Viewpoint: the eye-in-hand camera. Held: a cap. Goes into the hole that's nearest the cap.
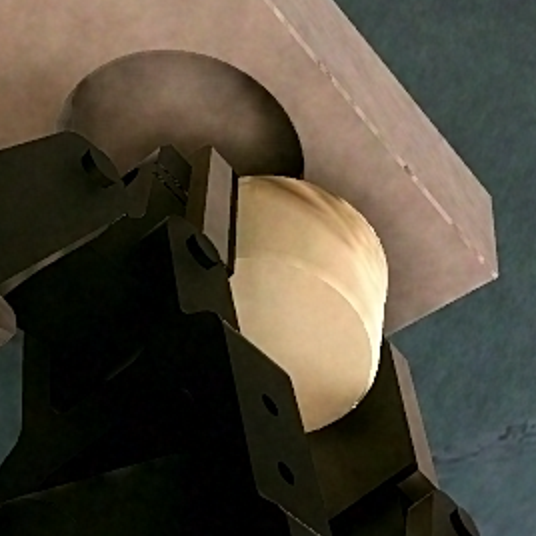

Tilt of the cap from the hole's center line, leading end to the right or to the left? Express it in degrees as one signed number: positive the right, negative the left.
1
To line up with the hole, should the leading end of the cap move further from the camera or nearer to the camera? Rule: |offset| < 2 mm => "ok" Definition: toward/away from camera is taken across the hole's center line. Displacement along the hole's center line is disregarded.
nearer
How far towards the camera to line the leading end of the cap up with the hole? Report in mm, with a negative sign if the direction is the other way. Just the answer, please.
14
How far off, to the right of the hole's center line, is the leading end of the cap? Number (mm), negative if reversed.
20
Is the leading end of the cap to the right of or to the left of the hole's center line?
right
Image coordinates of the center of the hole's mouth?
[177, 164]
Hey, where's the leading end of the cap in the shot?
[273, 271]
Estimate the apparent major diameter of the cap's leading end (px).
228
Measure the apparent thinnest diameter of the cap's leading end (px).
181
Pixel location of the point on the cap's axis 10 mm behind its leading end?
[265, 309]
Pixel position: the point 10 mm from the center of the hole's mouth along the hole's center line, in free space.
[165, 197]
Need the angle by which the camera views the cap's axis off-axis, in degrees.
38
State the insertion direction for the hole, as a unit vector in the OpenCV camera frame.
[0.09, -0.45, 0.89]
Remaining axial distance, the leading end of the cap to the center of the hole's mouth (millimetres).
3 mm
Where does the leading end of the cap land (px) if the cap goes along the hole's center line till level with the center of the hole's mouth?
[275, 260]
